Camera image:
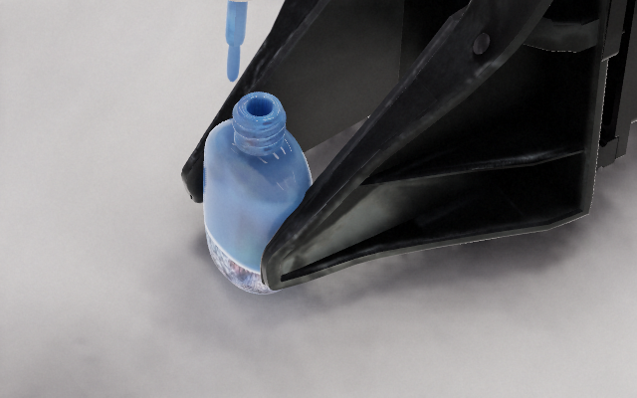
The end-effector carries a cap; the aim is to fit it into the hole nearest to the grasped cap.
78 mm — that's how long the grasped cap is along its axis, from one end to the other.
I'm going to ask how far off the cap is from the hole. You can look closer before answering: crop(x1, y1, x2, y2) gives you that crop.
crop(160, 0, 330, 170)
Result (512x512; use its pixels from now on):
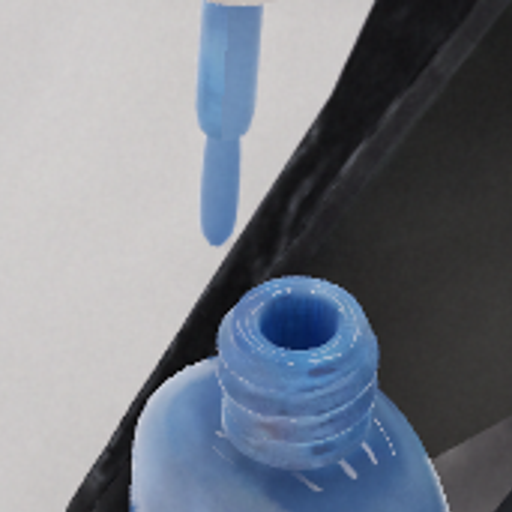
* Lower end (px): (216, 240)
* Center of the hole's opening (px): (298, 321)
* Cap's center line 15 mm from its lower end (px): (225, 108)
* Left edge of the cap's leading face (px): (198, 240)
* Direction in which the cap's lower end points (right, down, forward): [-0.07, 0.65, 0.76]
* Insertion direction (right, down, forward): [-0.03, 0.71, 0.70]
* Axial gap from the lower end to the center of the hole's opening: 2 mm
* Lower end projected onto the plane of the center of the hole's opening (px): (215, 258)
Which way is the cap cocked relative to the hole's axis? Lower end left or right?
Left
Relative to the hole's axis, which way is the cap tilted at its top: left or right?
Right
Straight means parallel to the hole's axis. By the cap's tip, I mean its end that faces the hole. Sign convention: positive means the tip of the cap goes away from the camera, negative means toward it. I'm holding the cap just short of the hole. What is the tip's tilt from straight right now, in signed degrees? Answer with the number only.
5
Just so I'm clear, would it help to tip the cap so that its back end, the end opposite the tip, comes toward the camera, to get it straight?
No
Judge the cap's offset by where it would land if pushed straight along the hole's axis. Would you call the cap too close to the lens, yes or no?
No
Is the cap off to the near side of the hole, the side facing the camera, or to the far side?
far
